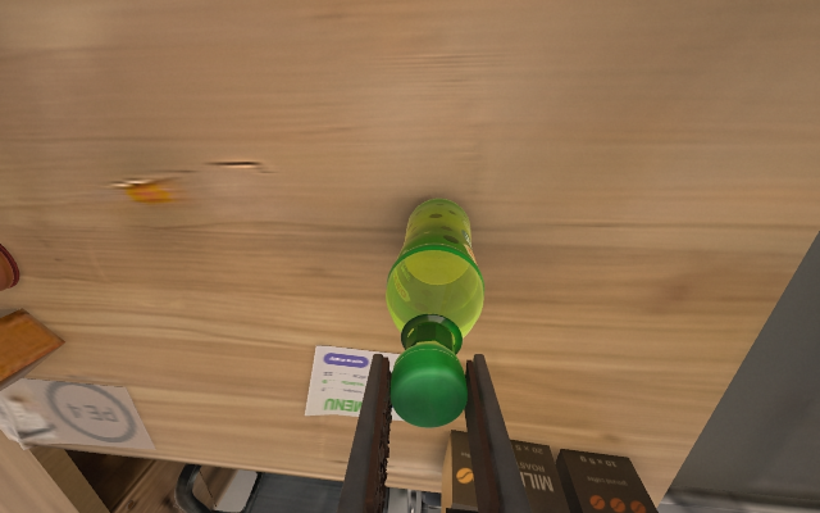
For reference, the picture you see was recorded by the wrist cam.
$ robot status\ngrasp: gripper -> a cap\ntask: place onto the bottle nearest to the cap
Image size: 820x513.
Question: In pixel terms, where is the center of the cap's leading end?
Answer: (427, 372)

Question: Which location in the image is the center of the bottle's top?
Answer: (429, 358)

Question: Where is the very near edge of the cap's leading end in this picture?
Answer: (429, 343)

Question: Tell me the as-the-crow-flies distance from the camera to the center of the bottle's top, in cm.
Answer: 15.7 cm

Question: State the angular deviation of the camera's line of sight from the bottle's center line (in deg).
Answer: 43°

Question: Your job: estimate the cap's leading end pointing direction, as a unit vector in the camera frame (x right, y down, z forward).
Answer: [0.02, -0.33, 0.94]

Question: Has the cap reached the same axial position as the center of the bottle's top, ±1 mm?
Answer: No

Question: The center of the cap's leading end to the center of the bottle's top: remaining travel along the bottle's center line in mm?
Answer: 18 mm

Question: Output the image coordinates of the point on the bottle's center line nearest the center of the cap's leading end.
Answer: (427, 387)

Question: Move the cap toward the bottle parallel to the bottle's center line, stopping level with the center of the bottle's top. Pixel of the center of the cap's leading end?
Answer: (429, 343)

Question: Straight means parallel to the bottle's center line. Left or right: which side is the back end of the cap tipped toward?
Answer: Right

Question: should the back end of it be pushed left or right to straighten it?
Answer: left

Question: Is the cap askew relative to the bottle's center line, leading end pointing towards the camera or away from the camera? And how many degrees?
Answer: Away, 5°

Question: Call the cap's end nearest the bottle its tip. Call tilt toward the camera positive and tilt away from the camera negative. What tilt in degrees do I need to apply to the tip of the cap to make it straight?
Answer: +5°

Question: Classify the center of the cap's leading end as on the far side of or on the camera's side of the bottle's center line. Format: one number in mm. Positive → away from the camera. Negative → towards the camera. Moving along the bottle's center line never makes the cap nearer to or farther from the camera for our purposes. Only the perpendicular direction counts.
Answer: -9

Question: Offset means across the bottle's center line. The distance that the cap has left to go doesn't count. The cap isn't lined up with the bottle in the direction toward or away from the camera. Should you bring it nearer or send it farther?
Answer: Farther
